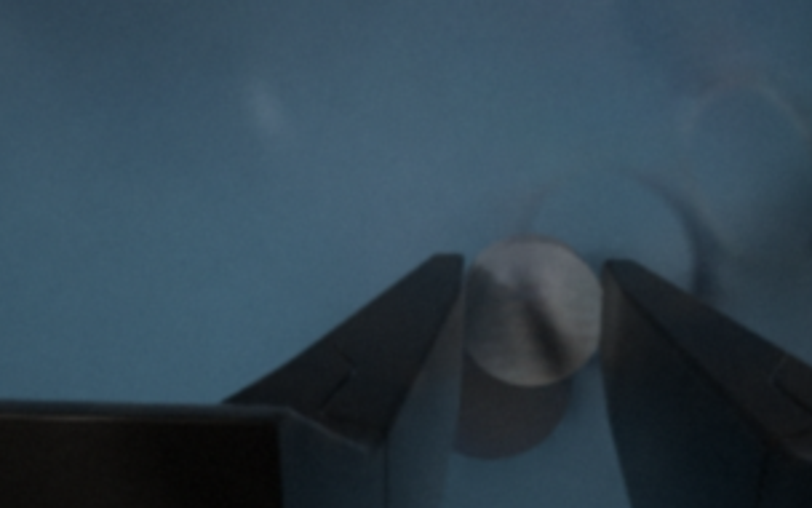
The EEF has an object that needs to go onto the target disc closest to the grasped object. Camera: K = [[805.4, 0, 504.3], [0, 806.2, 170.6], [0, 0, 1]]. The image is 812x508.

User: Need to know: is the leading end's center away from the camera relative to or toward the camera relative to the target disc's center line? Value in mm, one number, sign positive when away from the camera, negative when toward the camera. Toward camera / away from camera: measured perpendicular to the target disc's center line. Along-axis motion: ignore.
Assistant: -21.5
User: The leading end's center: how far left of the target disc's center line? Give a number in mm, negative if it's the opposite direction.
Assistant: -7.3
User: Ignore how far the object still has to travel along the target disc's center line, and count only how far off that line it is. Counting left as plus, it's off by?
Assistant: -7.3 mm
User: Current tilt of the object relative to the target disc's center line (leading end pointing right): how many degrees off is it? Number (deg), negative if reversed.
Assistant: 0
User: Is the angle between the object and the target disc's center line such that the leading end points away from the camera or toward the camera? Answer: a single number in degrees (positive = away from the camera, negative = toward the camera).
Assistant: -2
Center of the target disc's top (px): (491, 380)
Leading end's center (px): (529, 302)
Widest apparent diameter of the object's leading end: 141 px
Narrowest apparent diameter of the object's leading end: 136 px
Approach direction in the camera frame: [-0.03, -0.09, 1.00]
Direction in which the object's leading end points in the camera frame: [-0.04, -0.12, 0.99]
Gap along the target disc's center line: 30.2 mm
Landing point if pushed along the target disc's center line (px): (519, 260)
